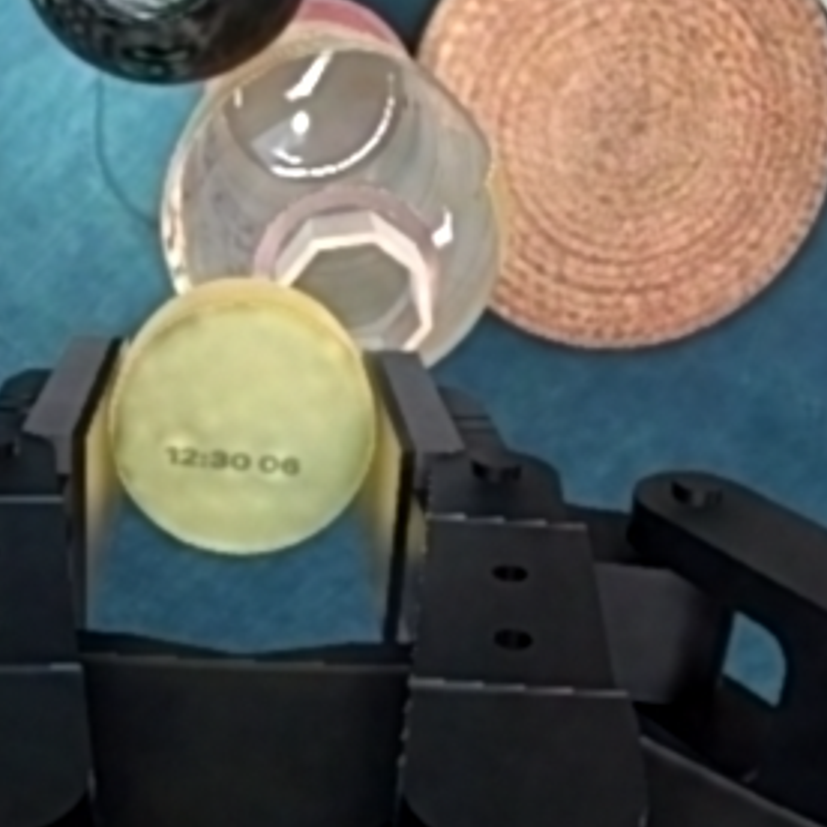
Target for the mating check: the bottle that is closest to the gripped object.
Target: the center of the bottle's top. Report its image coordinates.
[353, 309]
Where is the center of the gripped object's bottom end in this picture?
[243, 395]
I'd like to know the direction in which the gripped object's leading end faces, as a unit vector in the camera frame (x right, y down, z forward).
[-0.03, -0.04, 1.00]
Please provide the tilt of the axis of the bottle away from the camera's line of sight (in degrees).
19
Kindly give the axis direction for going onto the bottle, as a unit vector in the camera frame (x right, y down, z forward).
[-0.01, -0.19, 0.98]
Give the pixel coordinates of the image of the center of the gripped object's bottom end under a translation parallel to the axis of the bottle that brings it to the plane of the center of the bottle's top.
[247, 304]
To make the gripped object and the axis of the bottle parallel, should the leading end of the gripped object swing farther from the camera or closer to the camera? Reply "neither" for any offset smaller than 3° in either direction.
closer
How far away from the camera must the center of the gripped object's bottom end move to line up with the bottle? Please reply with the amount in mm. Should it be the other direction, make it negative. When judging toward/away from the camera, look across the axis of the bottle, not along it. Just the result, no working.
2.2
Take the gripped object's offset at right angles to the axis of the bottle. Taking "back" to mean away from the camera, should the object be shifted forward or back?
back
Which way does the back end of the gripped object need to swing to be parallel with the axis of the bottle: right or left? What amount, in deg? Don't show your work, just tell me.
2° left
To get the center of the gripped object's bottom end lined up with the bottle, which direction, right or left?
right
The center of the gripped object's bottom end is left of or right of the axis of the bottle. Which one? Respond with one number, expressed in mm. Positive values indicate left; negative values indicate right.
16.2
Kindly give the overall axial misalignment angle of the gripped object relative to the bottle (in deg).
9
